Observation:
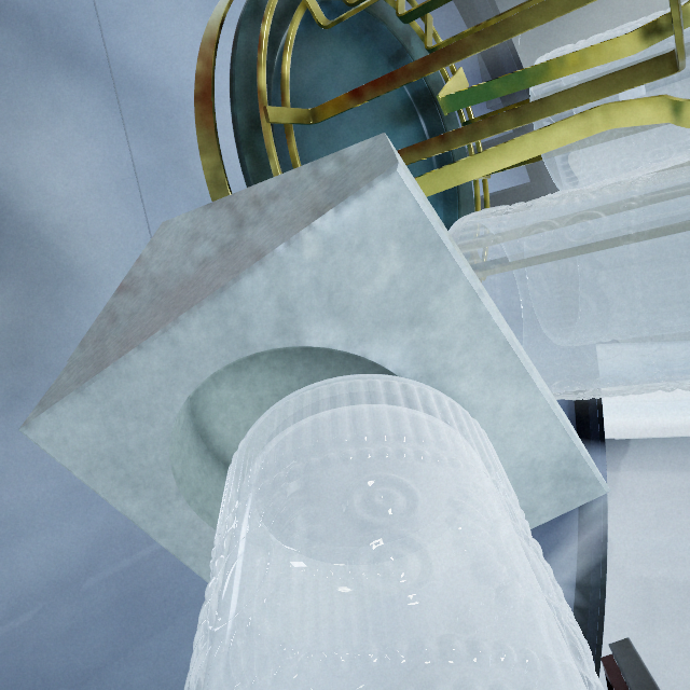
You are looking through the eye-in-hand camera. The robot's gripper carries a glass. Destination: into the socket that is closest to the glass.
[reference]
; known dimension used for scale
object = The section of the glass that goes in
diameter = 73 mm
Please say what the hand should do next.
Move the glass 0.015 m left and 0.003 m closer to the camera. Then slide it straight in.
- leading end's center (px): (361, 474)
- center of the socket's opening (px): (305, 463)
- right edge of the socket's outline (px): (440, 461)
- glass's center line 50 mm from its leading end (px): (381, 647)
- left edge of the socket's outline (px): (170, 465)
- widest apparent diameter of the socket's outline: 271 px
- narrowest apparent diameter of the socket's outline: 209 px
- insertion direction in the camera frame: [-0.03, -0.49, 0.87]
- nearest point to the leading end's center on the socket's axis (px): (305, 467)
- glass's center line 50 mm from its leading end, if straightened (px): (373, 642)
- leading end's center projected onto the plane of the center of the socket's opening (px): (360, 469)
